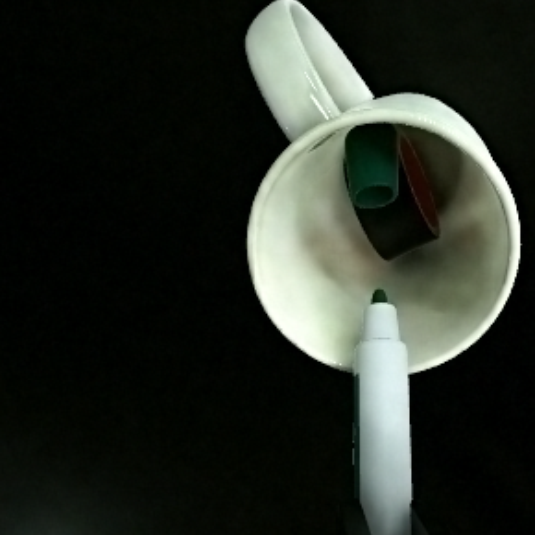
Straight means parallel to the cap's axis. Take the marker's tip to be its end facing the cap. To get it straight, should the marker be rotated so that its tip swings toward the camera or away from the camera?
Toward the camera
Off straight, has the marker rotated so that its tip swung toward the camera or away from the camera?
Away from the camera
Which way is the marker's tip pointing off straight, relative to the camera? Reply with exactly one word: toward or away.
away
